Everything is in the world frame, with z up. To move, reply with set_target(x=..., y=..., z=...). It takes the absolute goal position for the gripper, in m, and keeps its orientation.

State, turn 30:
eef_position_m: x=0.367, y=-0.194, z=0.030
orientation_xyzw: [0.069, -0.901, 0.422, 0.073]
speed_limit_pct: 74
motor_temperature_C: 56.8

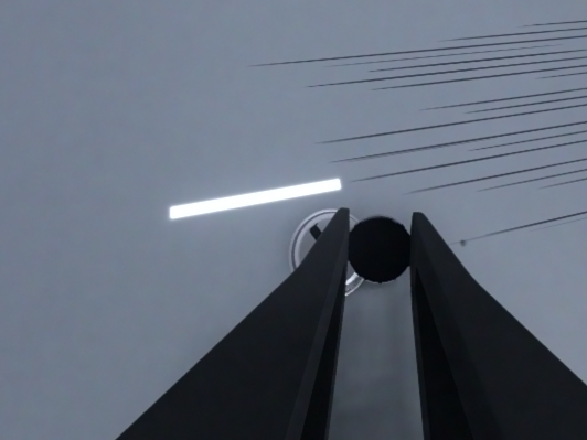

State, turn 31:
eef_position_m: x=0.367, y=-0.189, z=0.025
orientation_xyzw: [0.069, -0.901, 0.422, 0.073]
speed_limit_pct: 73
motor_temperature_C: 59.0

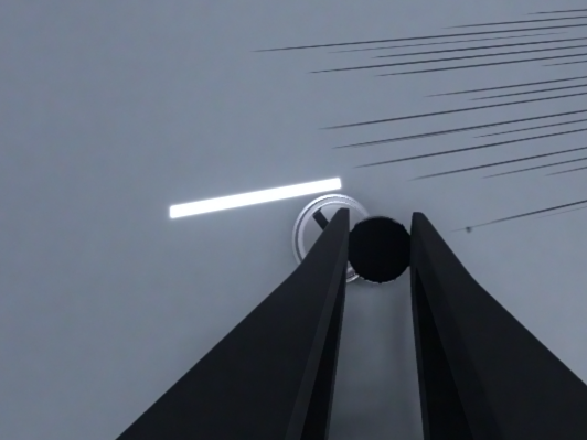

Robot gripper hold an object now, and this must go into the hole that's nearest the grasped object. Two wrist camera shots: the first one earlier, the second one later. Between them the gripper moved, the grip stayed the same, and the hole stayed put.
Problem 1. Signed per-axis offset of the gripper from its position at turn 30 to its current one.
x=0.000, y=0.005, z=-0.005
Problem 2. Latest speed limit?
73%
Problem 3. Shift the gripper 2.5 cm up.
set_target(x=0.367, y=-0.189, z=0.050)
